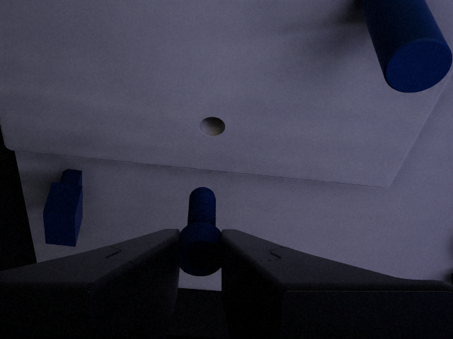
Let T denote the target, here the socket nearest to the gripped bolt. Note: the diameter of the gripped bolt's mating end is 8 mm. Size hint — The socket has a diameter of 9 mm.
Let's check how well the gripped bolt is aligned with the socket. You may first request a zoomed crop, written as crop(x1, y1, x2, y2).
crop(120, 70, 360, 310)
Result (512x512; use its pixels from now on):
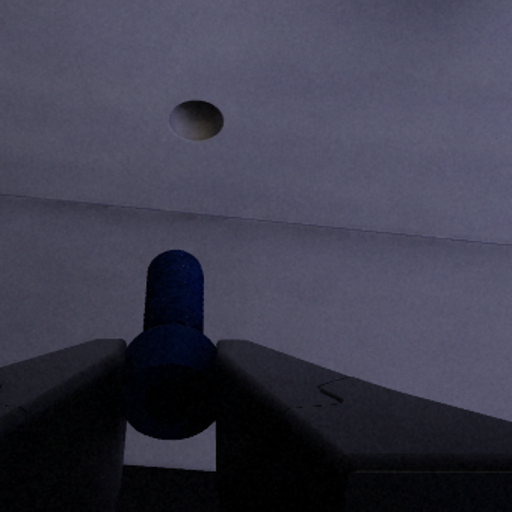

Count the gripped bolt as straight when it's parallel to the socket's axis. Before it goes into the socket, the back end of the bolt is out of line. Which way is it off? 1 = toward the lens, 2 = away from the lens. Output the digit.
1

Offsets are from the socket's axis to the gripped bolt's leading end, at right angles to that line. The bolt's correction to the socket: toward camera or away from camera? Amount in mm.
Away from camera, 3 mm.

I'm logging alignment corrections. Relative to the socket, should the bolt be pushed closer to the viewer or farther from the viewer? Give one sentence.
It should be pushed farther from the viewer.
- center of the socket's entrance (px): [196, 121]
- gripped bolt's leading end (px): [175, 273]
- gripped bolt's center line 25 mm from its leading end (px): [171, 385]
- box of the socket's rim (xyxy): [169, 101, 222, 141]
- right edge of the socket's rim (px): [222, 122]
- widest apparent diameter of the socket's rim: 53 px
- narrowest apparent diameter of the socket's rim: 40 px
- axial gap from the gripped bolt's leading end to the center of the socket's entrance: 36 mm
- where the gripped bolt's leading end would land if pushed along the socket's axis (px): [182, 108]
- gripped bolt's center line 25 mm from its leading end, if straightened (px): [169, 420]
